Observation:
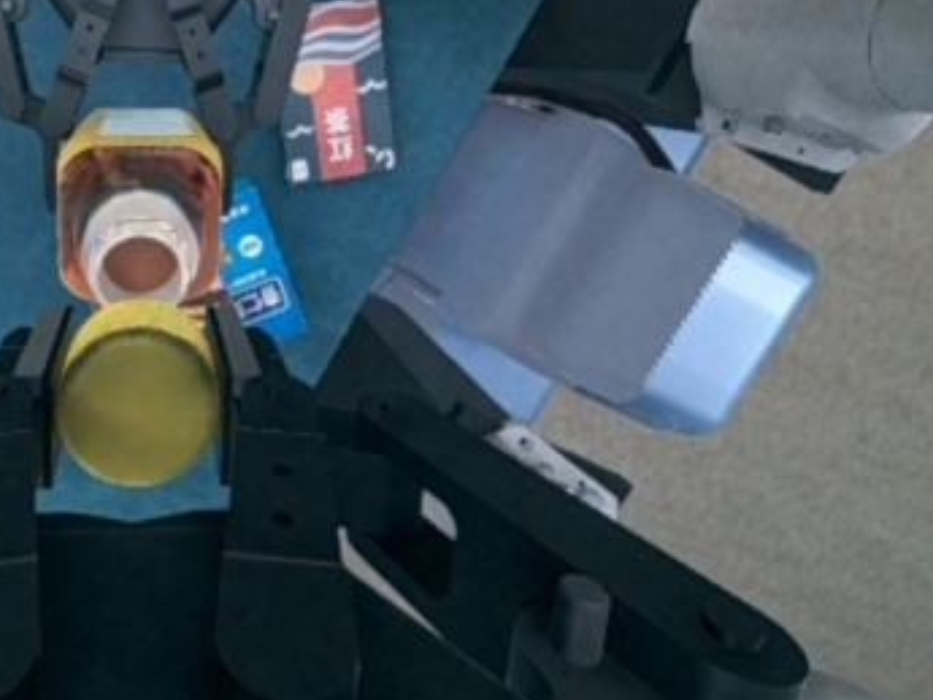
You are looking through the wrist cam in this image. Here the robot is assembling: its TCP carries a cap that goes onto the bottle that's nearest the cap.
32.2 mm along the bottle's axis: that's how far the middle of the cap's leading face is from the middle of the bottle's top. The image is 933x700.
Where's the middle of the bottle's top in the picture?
(140, 277)

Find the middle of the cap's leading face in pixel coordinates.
(139, 367)

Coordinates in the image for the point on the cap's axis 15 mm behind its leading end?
(138, 398)

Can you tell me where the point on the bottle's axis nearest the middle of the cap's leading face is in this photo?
(139, 325)

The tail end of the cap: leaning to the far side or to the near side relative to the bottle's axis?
near side

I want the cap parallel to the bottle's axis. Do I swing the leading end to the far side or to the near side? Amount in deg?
4° to the near side

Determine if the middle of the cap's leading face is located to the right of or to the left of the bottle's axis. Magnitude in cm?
0.01 cm right

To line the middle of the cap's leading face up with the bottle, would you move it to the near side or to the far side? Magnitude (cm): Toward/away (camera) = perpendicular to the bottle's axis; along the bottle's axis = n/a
0.95 cm to the near side
